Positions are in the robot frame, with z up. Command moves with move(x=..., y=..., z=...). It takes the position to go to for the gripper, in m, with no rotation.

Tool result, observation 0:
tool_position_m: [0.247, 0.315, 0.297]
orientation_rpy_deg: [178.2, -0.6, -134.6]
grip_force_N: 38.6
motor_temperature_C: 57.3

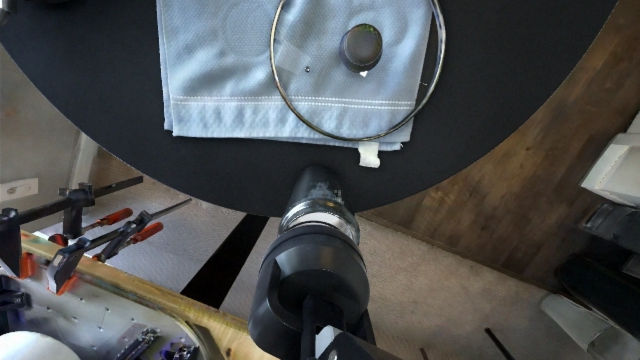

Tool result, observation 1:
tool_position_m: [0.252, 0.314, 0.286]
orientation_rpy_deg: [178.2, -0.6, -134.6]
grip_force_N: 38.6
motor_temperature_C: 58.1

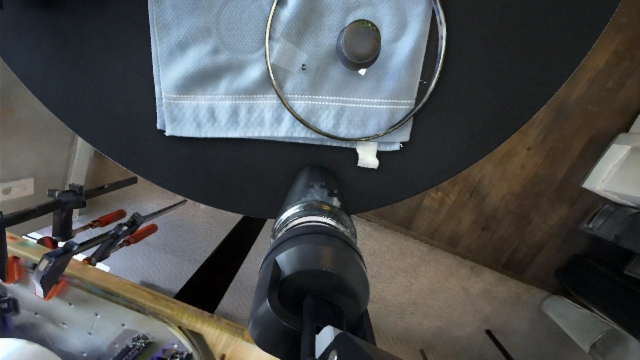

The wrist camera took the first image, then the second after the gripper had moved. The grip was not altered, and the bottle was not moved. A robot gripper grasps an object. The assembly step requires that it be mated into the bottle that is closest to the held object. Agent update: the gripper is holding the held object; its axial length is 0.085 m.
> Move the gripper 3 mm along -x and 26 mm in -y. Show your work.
Now at [0.252, 0.314, 0.286]
Move by [-0.003, -0.026, 0.000]
x: 0.252 - 0.003 = 0.249
y: 0.314 - 0.026 = 0.288
z: 0.286 + 0.000 = 0.286
Final answer: move(x=0.249, y=0.288, z=0.286)

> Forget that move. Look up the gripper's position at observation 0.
[0.247, 0.315, 0.297]

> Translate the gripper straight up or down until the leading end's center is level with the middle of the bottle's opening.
move(x=0.252, y=0.314, z=0.273)
